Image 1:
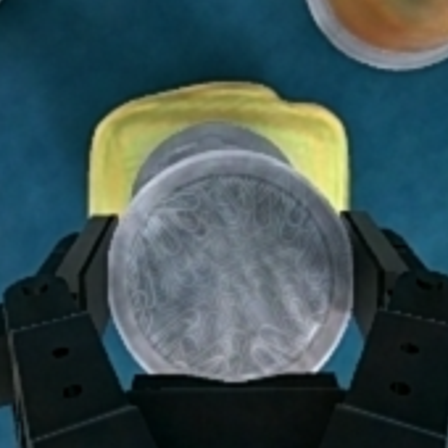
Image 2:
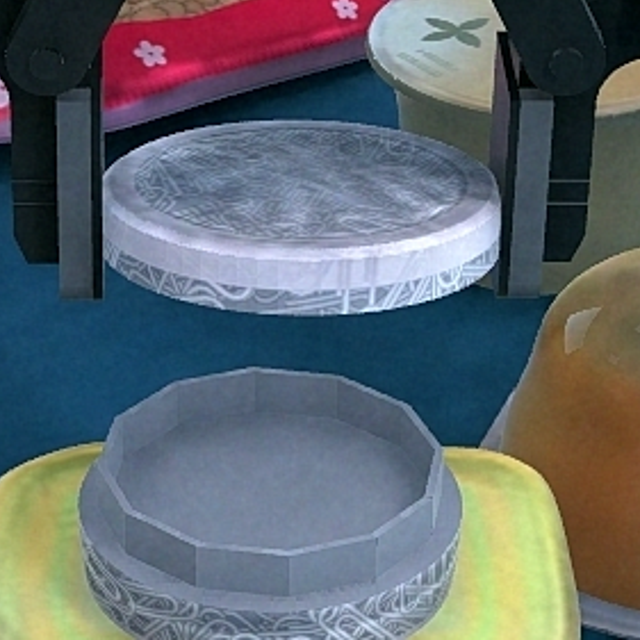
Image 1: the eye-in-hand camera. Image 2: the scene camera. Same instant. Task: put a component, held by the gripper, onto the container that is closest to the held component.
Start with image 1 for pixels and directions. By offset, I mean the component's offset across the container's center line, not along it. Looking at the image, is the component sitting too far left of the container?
No
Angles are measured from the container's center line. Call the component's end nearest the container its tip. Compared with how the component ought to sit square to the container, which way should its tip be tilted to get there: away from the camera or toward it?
Toward it
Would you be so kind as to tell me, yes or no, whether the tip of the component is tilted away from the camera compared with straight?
Yes
